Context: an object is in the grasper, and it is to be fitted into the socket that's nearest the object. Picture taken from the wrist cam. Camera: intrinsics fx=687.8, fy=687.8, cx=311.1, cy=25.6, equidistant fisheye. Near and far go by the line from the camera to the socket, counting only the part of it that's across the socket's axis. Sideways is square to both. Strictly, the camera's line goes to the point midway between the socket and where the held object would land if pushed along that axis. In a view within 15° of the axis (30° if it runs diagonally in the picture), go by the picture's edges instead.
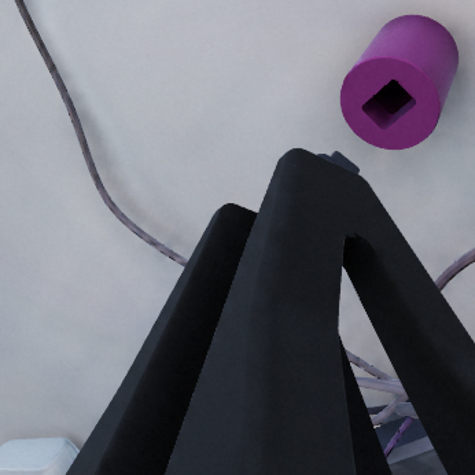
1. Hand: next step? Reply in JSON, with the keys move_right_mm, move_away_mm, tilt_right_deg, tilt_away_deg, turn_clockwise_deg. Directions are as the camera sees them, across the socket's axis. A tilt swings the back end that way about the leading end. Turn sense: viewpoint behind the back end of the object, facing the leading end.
{"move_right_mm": 2.1, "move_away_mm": -3.6, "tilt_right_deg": 0, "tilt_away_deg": 1, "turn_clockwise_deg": 7}

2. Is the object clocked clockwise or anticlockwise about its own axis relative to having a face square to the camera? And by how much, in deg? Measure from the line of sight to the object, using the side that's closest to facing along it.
9 degrees clockwise

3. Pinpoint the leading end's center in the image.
(334, 175)

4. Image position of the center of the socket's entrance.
(388, 105)

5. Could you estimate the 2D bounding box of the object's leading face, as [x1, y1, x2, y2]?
[307, 149, 361, 200]

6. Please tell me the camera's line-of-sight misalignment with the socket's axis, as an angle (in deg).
29

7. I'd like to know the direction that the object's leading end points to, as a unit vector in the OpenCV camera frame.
[0.33, -0.30, 0.89]

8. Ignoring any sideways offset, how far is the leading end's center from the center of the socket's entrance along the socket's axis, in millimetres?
24.0 mm

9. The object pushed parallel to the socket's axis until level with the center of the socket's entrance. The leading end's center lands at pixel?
(371, 113)

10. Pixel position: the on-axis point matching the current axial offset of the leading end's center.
(354, 166)

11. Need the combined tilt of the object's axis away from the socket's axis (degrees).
1
